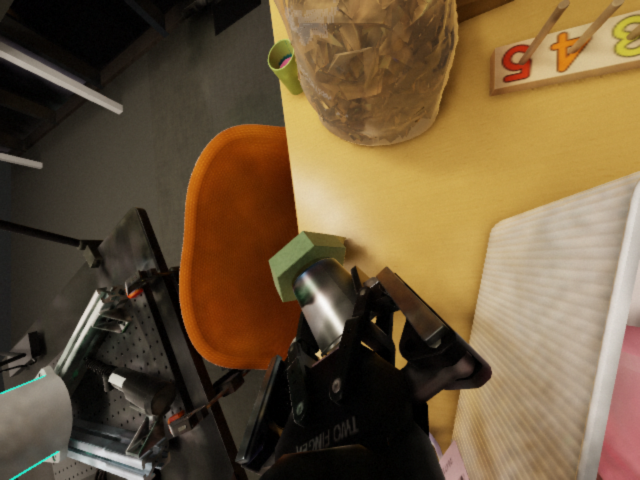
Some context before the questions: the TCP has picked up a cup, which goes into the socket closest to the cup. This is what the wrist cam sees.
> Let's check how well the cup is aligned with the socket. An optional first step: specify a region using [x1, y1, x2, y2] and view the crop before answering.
[250, 200, 380, 330]
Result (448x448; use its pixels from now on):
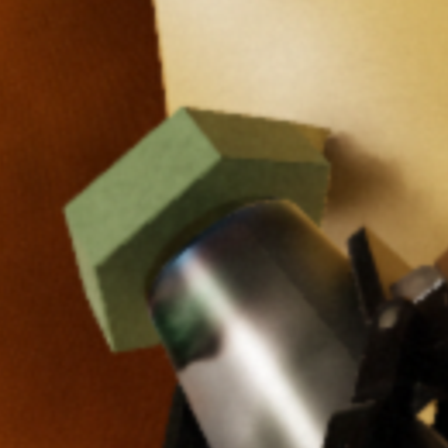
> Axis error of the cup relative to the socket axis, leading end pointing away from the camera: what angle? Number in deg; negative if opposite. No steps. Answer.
-10
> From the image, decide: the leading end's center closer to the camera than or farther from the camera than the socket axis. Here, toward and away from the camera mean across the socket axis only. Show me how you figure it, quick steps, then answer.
Leading end at (222, 257), socket at (222, 260)
Gap along the axis ≈ 10.7 mm
Pushed straight in, it lands at (206, 232)
Its miss has a component of 31.9 px closer to the camera
Scale that way ≈ 1.71 px/mm
Offset = 31.9 / 1.71 = 18.7 mm
=> closer
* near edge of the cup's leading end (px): (202, 226)
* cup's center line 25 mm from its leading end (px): (271, 326)
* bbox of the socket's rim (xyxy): [144, 195, 293, 319]
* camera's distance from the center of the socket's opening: 21.8 cm
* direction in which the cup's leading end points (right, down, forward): [-0.55, -0.68, 0.48]
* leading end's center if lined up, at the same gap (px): (239, 284)
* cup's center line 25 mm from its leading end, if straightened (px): (267, 323)
